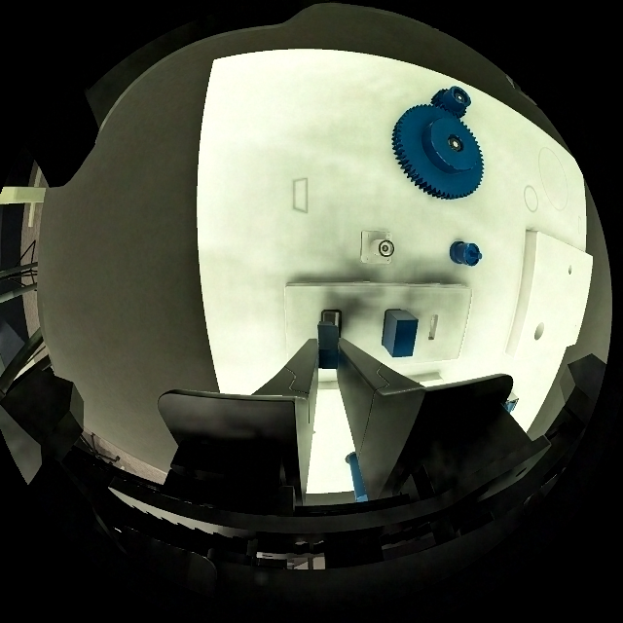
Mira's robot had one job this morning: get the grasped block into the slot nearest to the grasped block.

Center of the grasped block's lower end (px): (324,337)
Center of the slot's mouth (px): (331,329)
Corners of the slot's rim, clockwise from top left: (324,312), (338,312), (337,345), (323,345)
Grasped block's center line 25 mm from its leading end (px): (328,359)
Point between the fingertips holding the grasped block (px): (324,348)
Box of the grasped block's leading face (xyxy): [316, 321, 331, 352]
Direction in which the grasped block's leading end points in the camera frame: [-0.03, -0.28, 0.96]
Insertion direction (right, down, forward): [-0.03, -0.30, 0.95]
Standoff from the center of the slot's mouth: 2 mm
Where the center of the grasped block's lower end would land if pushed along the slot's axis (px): (323,335)
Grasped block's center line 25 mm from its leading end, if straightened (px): (328,360)
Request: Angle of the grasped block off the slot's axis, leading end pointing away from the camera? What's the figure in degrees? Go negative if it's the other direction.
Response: 2
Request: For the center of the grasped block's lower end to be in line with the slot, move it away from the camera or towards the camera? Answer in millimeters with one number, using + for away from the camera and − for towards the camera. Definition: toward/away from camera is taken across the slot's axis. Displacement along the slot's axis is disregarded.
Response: -3
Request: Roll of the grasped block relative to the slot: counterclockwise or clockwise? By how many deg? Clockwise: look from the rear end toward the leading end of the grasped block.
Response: Clockwise, 3°
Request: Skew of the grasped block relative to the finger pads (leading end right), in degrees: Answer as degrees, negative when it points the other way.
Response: 0
